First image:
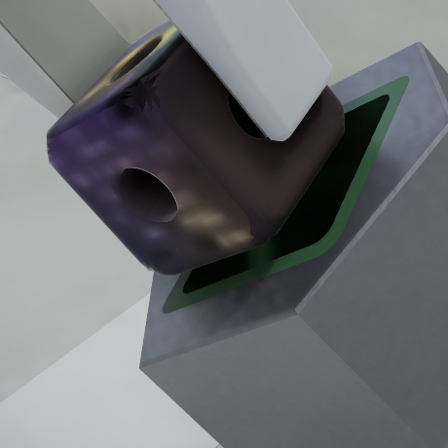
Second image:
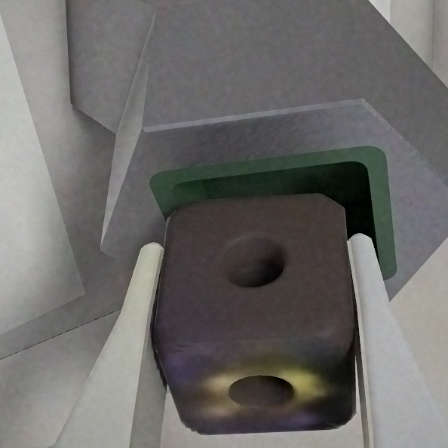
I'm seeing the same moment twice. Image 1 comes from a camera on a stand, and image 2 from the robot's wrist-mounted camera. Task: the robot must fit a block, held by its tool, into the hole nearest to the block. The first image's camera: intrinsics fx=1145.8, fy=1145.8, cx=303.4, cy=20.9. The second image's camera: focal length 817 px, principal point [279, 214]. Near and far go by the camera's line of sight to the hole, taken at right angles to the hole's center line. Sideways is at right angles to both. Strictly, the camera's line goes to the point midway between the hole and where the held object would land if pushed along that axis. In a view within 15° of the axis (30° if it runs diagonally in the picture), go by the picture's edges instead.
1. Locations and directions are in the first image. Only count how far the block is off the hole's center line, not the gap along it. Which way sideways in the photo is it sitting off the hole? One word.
left

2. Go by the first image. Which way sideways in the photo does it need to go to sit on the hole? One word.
right

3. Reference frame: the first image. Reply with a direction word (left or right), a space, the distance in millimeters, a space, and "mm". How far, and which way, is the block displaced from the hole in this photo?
left 4.8 mm

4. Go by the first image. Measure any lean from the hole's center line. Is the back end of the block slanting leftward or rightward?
It slants rightward.

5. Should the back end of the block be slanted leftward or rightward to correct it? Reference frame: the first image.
It should be slanted leftward.

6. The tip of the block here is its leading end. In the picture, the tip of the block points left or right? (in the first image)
left

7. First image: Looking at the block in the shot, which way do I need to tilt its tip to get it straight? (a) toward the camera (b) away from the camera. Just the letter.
b

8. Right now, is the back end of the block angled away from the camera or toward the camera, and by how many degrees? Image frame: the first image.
Away from the camera, 2.7 degrees

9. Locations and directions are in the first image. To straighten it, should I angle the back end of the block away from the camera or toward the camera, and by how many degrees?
Toward the camera, 2.7 degrees
